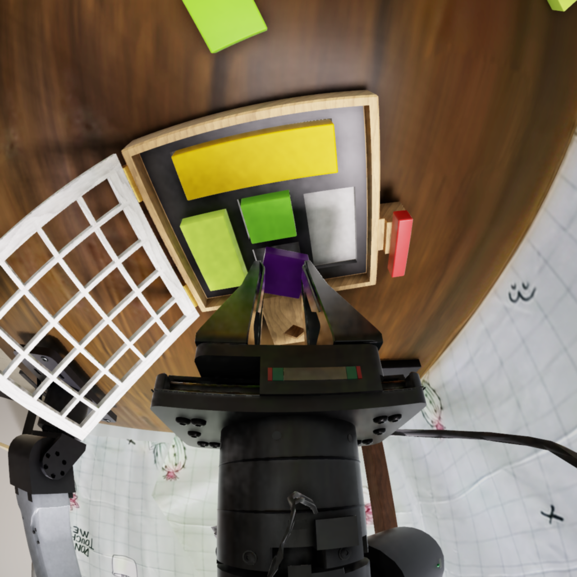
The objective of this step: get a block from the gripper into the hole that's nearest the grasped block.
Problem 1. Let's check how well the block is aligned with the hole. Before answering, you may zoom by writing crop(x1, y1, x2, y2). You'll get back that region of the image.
crop(220, 200, 320, 300)
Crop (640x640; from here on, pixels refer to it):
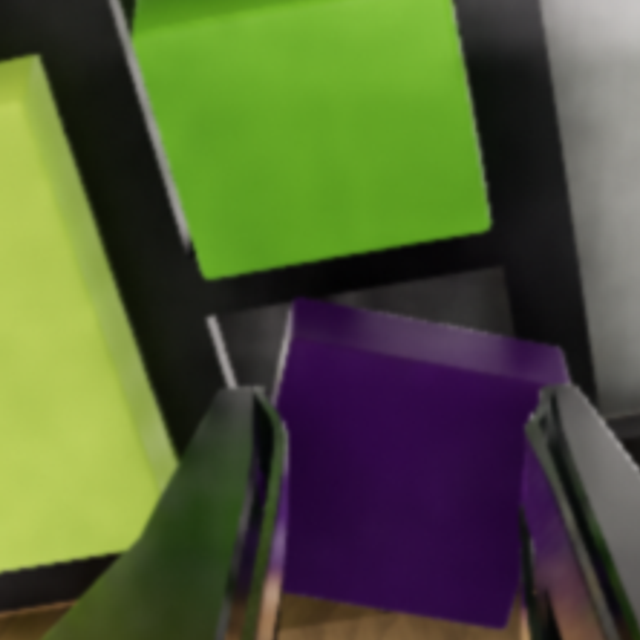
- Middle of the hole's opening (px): [380, 402]
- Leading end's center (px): [400, 440]
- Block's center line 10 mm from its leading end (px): [402, 487]
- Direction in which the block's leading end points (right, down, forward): [-0.04, -0.51, 0.86]
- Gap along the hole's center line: 5.8 mm
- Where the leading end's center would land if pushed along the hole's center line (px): [397, 403]
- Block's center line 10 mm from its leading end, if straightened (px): [405, 509]
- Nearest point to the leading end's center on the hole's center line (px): [383, 440]
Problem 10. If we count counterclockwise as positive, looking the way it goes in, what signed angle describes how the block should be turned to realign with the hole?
23°
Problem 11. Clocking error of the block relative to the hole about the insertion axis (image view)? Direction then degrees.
CW 23 deg
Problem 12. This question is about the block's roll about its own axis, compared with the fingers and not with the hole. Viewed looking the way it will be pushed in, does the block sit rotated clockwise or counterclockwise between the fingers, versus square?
clockwise
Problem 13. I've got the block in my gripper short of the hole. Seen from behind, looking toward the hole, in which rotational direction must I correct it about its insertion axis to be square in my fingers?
Counter-clockwise
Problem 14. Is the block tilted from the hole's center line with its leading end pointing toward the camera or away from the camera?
Away
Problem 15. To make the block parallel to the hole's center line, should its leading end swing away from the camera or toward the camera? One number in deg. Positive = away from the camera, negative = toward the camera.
-15
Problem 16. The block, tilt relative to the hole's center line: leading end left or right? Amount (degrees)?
Right, 1°
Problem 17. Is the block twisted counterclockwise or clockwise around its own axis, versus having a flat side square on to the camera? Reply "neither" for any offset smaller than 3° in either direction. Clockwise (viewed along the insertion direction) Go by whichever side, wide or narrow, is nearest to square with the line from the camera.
Clockwise
